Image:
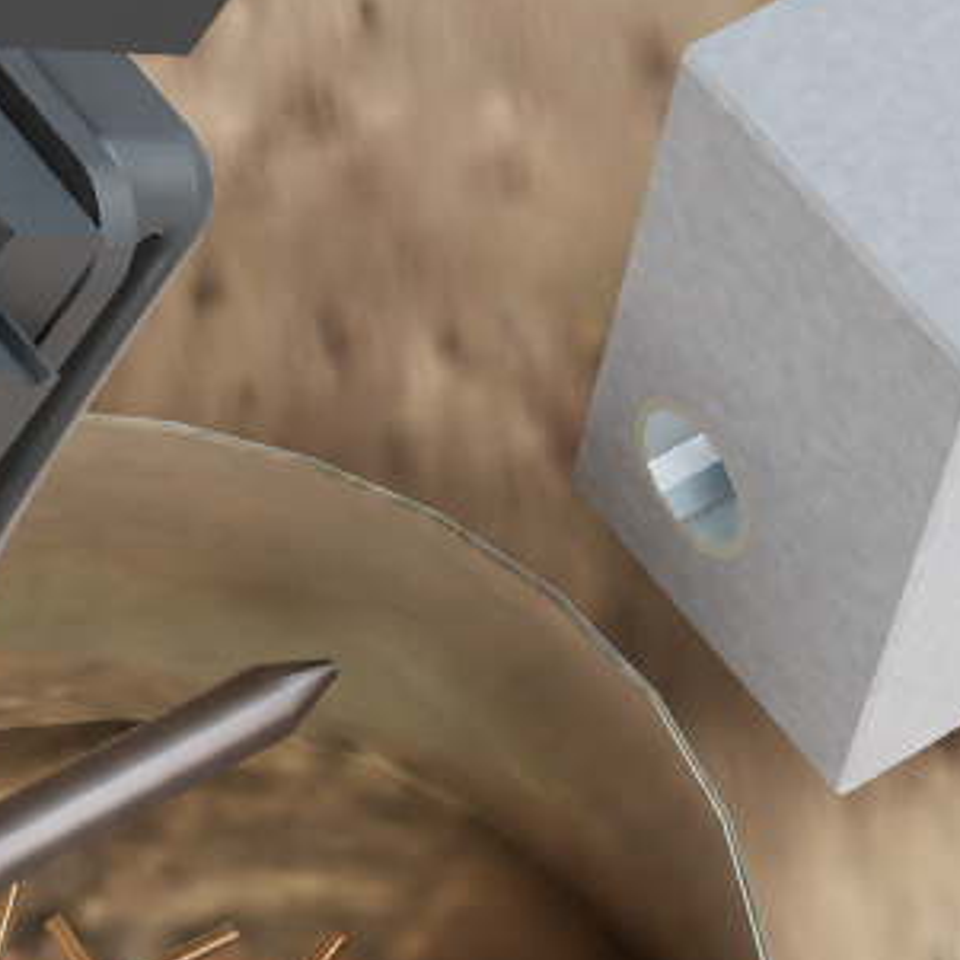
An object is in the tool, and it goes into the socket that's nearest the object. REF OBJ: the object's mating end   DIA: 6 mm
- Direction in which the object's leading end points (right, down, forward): [0.78, -0.41, 0.46]
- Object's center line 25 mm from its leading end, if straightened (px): (51, 824)
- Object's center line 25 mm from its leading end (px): (49, 819)
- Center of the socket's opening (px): (691, 478)
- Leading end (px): (331, 668)
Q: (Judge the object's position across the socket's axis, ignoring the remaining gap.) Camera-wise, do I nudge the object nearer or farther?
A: nearer
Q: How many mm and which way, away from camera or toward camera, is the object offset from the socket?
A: 9.0 mm away from the camera.
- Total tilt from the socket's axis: 1°
